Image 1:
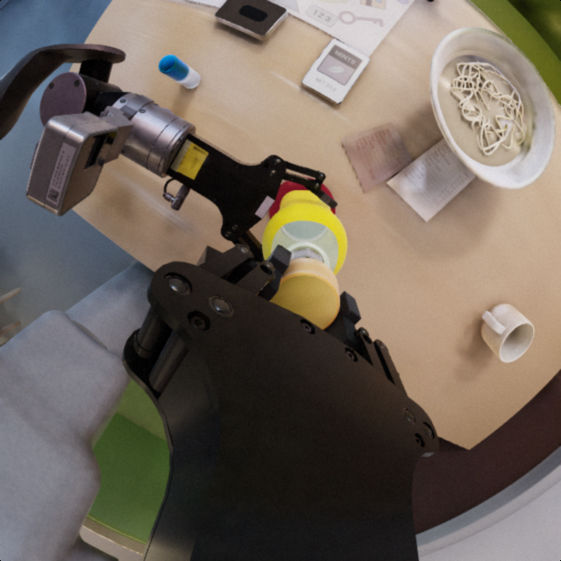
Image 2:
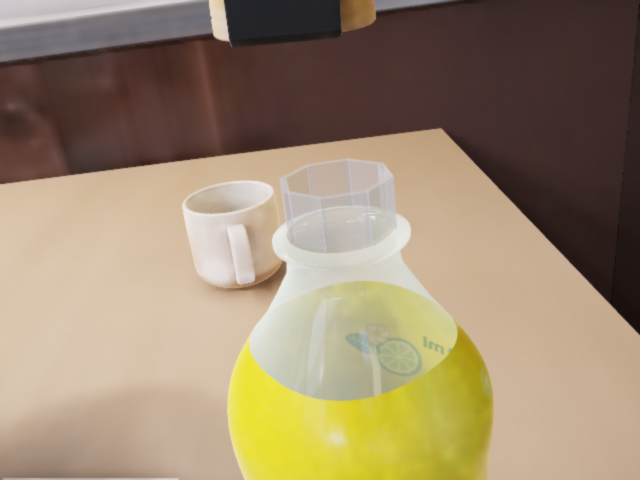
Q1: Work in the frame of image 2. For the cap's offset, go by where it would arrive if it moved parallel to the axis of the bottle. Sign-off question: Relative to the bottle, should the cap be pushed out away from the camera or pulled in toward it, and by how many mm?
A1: Out away from the camera, 4 mm
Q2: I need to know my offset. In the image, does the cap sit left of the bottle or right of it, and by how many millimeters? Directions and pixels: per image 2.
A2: Left of it, 5 mm
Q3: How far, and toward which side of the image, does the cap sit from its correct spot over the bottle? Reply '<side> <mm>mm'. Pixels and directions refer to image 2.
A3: left 5mm
